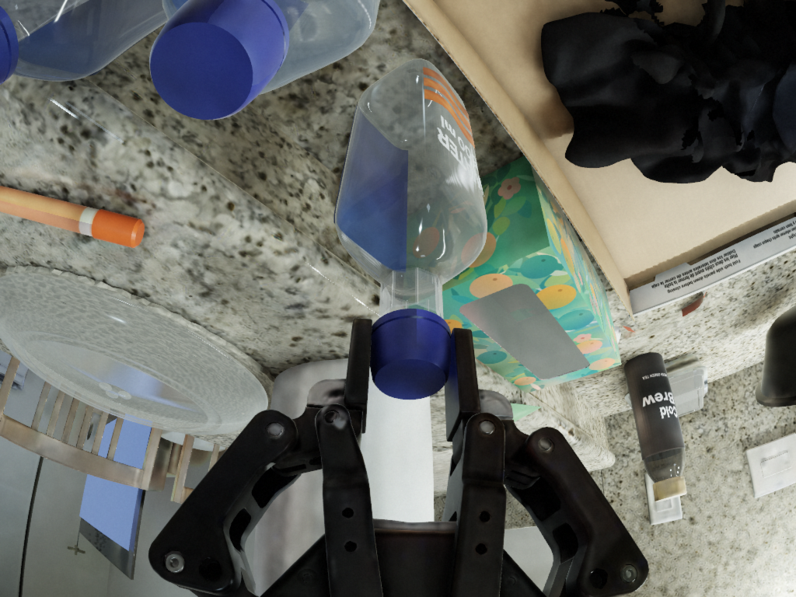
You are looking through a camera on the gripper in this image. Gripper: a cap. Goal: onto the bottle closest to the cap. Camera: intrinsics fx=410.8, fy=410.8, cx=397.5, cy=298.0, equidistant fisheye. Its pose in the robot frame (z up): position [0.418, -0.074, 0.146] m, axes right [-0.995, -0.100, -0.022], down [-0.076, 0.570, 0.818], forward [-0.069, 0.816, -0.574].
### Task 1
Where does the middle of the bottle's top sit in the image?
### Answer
(411, 320)
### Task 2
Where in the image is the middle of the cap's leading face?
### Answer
(409, 335)
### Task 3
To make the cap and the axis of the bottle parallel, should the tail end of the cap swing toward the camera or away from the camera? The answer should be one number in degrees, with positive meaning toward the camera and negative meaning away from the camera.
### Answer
-12
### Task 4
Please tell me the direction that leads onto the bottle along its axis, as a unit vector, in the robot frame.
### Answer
[0.00, 0.00, -1.00]
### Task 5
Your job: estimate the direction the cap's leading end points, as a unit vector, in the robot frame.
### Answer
[-0.01, 0.21, -0.98]
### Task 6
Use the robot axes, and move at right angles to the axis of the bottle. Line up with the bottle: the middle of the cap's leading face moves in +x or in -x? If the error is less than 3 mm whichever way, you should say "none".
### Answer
none
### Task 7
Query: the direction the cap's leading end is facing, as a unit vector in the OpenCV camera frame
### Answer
[0.01, -0.68, 0.73]
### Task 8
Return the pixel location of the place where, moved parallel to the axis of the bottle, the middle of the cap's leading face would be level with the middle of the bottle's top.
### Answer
(410, 320)
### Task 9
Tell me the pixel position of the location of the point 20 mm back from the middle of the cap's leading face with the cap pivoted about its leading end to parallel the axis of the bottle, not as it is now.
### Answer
(409, 383)
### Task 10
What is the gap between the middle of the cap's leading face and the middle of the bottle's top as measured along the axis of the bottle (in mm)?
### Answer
7 mm
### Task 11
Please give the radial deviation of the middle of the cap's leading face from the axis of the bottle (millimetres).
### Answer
1 mm
